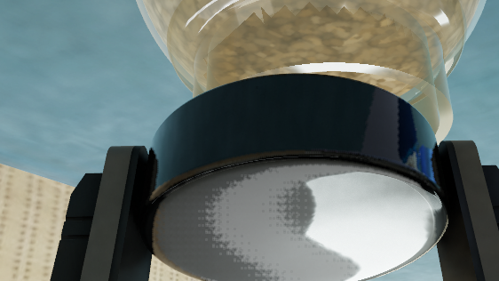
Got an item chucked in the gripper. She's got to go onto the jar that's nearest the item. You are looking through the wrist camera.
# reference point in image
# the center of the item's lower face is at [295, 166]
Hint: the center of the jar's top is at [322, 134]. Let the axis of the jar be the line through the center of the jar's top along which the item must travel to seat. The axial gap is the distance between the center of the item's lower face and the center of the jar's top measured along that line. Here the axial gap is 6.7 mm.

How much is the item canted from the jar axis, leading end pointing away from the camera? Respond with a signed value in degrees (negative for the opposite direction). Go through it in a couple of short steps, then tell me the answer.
Leading end at [295, 166]
10 mm back along its center line: [296, 203]
If it were straight, that would be at [297, 206]
The difference has a component of 2.4 px closer to the camera
At about 1.49 px/mm, that's 2.4 / 1.49 = 1.6 mm
Its tail end leans asin(1.6 / 10) = 9° that way, so its leading end points farther from the camera
=> 9
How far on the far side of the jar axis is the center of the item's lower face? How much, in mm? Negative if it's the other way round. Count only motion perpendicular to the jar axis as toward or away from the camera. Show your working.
Leading end at [295, 166], jar at [322, 134]
Gap along the axis ≈ 6.7 mm
Pushed straight on, it lands at [294, 140]
Its miss has a component of 4.3 px farther from the camera
Scale that way ≈ 1.85 px/mm
Offset = 4.3 / 1.85 = 2.3 mm
=> 2.3
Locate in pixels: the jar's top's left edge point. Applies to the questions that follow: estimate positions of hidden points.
[192, 140]
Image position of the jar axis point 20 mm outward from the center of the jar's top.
[327, 215]
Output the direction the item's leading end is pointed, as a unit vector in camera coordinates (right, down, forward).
[-0.06, -0.81, 0.58]
